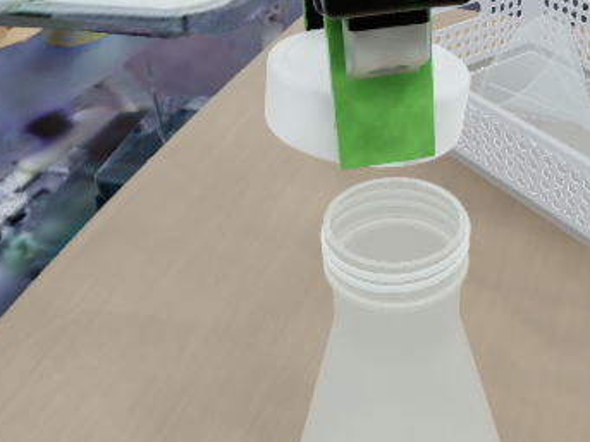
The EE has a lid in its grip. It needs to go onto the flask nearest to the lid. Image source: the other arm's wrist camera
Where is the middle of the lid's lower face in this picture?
[363, 120]
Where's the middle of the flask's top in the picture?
[395, 218]
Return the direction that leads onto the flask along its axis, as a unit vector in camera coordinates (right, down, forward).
[0.00, 0.77, 0.64]
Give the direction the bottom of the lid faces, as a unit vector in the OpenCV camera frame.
[-0.13, 0.82, 0.55]
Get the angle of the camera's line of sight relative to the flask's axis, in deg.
51°
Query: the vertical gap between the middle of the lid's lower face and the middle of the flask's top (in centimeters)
4.0 cm
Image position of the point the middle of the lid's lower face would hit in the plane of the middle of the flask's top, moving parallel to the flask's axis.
[368, 230]
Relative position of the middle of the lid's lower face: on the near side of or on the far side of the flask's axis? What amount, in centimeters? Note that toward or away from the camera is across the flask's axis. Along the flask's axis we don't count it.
near side, 0.6 cm
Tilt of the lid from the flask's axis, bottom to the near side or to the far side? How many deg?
near side, 5°
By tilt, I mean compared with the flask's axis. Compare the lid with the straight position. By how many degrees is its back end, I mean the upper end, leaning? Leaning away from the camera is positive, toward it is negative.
+5°
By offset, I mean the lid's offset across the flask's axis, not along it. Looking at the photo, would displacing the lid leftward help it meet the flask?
No
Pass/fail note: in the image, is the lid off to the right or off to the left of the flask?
Off to the left
